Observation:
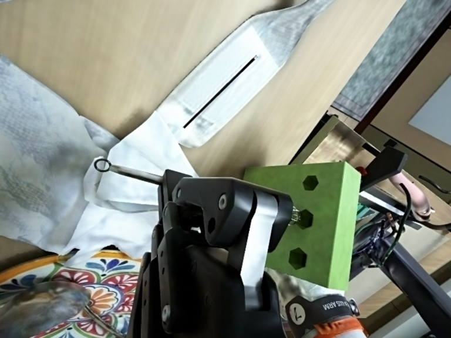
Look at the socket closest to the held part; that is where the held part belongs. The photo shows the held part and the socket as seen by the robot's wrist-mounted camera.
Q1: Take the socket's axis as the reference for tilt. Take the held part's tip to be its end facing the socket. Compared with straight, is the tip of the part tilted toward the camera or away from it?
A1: The tip is tilted 10° toward the camera.

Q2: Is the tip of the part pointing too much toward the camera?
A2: Yes

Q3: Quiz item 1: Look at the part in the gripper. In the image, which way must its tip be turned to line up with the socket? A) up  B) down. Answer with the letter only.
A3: B

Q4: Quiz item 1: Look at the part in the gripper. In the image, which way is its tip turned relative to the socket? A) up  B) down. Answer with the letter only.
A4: A

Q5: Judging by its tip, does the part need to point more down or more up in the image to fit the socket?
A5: down

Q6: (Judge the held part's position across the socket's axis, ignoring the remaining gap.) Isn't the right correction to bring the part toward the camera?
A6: Yes

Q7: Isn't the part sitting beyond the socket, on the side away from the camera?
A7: Yes

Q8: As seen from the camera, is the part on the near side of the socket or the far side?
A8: far
